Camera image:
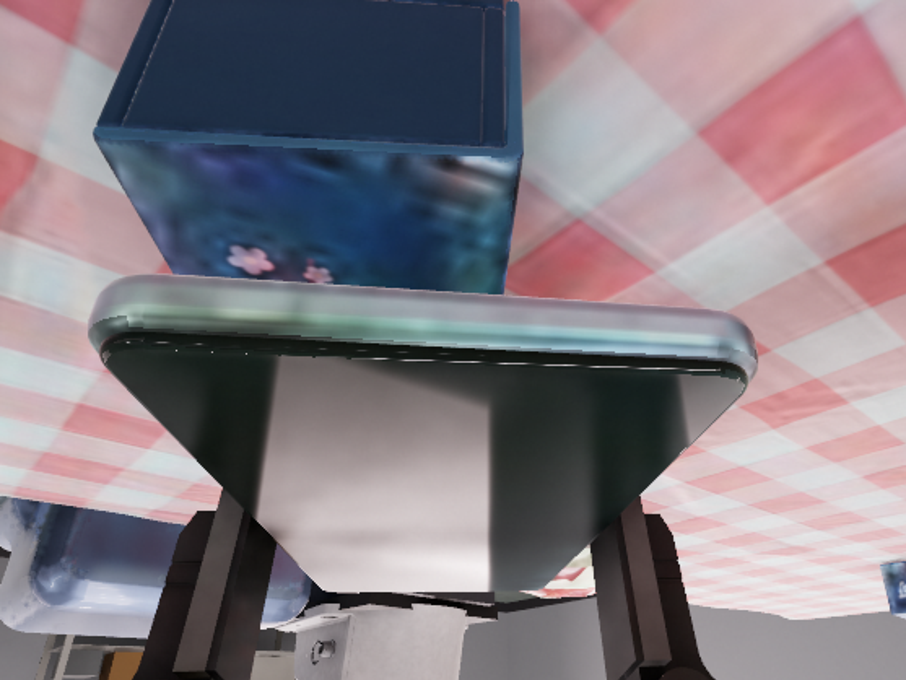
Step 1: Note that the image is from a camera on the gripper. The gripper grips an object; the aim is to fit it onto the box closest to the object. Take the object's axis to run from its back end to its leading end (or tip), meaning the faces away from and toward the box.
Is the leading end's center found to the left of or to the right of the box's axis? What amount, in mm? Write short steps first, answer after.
Leading end at (438, 498), box at (368, 417)
Gap along the axis ≈ 20.6 mm
Pushed straight on, it lands at (442, 413)
Its miss has a component of 73.1 px to the right
Scale that way ≈ 4.32 px/mm
Offset = 73.1 / 4.32 = 16.9 mm
=> 16.9 mm right
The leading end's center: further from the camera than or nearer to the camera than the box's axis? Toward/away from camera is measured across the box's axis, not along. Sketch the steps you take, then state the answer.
Leading end at (438, 498), box at (368, 417)
Gap along the axis ≈ 20.6 mm
Pushed straight on, it lands at (442, 413)
Its miss has a component of 8.0 px nearer to the camera
Scale that way ≈ 1.78 px/mm
Offset = 8.0 / 1.78 = 4.5 mm
=> Nearer
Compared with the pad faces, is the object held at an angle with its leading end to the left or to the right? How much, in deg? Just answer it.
0 degrees
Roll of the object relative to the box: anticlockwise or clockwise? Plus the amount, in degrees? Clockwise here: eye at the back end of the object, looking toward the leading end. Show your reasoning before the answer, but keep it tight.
Across its leading end, its midline runs from (264, 496) to (601, 500)
Matched to the box, that would run from (265, 497) to (602, 499)
So it's rolled about 1° clockwise
=> 1 degree clockwise
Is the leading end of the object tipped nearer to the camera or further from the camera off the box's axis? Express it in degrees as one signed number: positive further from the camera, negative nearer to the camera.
-1
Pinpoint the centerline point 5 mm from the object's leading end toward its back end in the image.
(438, 521)
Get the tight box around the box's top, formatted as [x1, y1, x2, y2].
[59, 129, 523, 513]
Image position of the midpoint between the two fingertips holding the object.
(439, 498)
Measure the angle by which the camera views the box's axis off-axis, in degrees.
66
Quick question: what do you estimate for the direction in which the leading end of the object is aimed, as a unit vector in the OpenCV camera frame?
[-0.02, -0.90, 0.44]
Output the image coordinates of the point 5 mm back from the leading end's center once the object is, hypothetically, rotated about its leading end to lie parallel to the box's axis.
(438, 520)
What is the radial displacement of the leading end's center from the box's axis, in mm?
17.5
